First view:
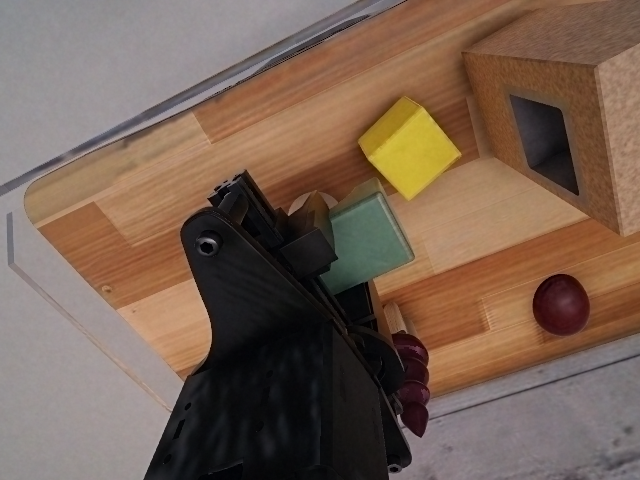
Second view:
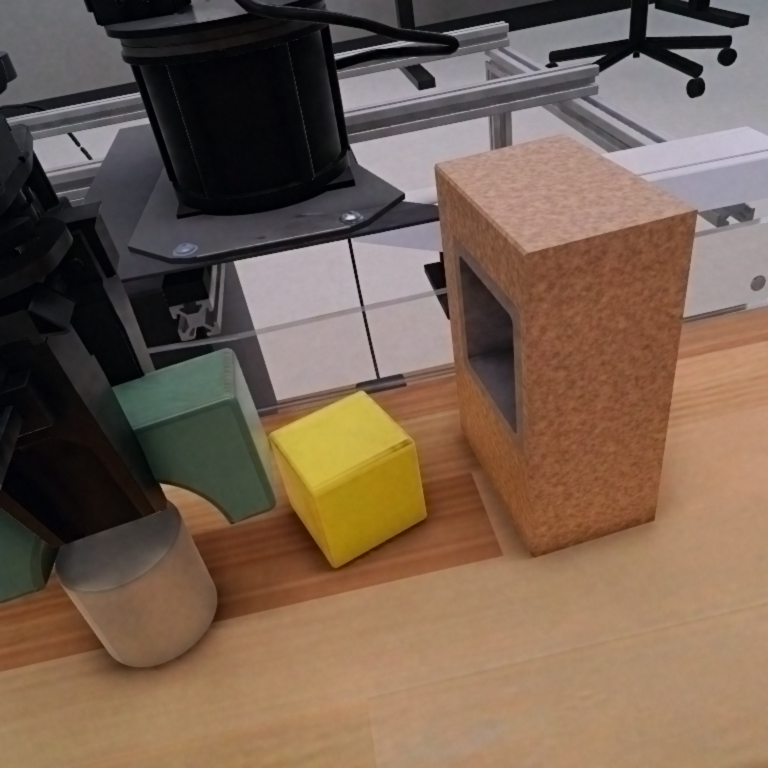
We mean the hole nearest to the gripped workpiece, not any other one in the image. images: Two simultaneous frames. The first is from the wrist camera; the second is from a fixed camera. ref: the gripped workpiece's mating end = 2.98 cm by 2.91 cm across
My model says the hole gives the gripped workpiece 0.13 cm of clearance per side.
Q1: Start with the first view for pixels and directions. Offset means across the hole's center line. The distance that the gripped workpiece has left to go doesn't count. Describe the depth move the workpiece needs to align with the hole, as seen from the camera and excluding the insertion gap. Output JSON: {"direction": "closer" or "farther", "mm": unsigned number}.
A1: {"direction": "closer", "mm": 4.0}
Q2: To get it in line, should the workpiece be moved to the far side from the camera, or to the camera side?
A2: To the camera side, 4.0 mm.
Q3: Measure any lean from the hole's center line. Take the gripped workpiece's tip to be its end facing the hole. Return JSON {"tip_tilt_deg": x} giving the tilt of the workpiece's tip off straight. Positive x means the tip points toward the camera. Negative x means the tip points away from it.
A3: {"tip_tilt_deg": 3}
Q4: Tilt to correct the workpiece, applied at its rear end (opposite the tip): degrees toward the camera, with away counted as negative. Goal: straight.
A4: 3°
